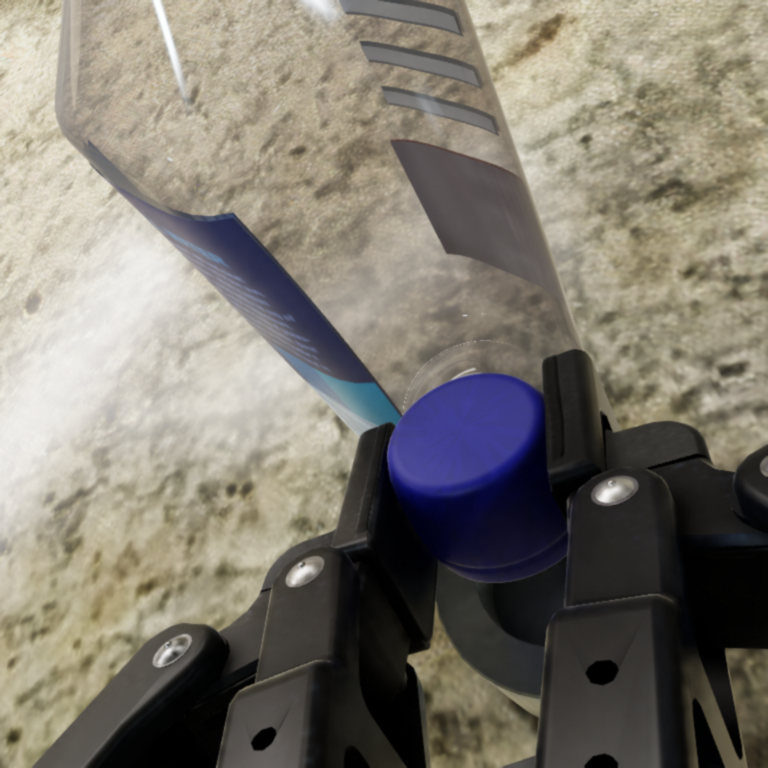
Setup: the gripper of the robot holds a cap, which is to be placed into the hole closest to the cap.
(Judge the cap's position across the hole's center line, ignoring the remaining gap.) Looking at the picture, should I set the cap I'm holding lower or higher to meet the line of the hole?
higher
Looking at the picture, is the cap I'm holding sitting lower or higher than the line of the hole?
lower
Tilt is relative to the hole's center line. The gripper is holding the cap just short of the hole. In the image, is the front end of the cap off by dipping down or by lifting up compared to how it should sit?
down
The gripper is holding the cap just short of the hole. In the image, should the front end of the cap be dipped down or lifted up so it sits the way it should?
up
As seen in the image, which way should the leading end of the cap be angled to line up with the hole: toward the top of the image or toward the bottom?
top
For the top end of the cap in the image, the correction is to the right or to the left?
right
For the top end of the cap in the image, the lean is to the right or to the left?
left
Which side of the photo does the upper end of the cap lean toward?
The left.
